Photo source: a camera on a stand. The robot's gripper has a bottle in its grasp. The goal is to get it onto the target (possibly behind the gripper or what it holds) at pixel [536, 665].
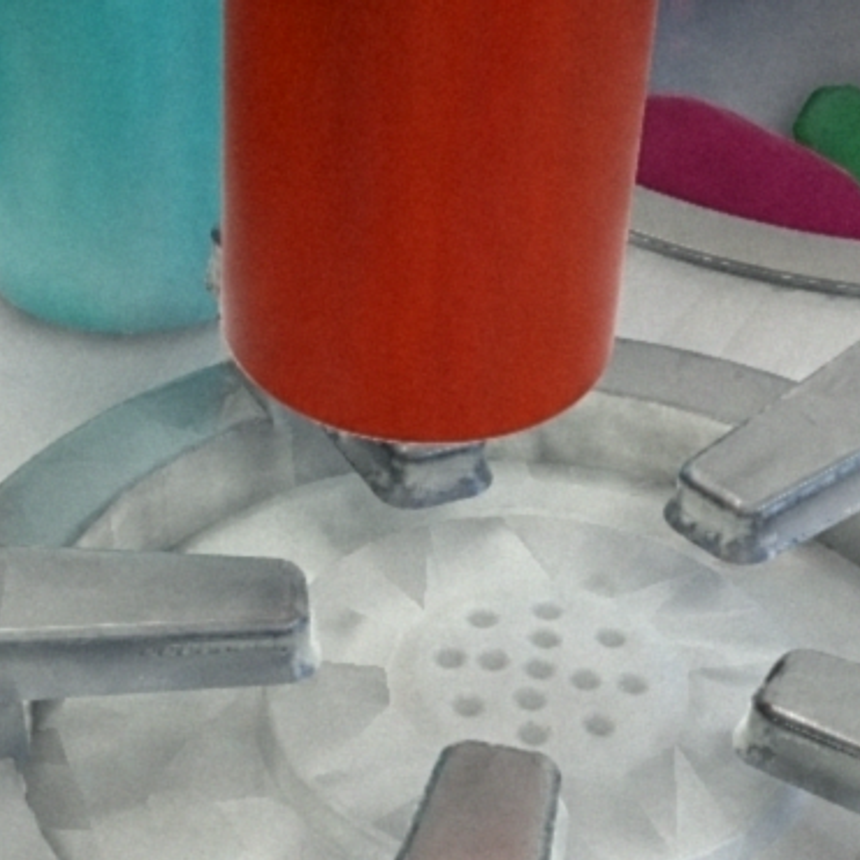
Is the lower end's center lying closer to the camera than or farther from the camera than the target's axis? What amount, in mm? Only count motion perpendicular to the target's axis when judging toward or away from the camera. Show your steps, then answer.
Lower end at (416, 333), target at (536, 665)
Gap along the axis ≈ 34.2 mm
Pushed straight on, it lands at (403, 626)
Its miss has a component of 28.6 px farther from the camera
Scale that way ≈ 6.37 px/mm
Offset = 28.6 / 6.37 = 4.5 mm
=> 4.5 mm farther
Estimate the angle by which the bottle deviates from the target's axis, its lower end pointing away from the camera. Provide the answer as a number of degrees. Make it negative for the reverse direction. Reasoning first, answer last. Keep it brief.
If it were straight, the bottle would be seen about 58° from end-on
It's seen about 57° from end-on
Its top leans 58 - 57 = 1° closer to the camera, so its lower end points farther from the camera
=> 1
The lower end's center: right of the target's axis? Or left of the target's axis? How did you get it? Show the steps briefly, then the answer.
Lower end at (416, 333), target at (536, 665)
Gap along the axis ≈ 34.2 mm
Pushed straight on, it lands at (403, 626)
Its miss has a component of 135.4 px left
Scale that way ≈ 9.89 px/mm
Offset = 135.4 / 9.89 = 13.7 mm
=> Left
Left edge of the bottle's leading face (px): (220, 315)
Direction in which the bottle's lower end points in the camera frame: [-0.07, 0.68, 0.73]
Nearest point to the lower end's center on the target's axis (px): (566, 372)
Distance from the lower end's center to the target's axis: 14.4 mm
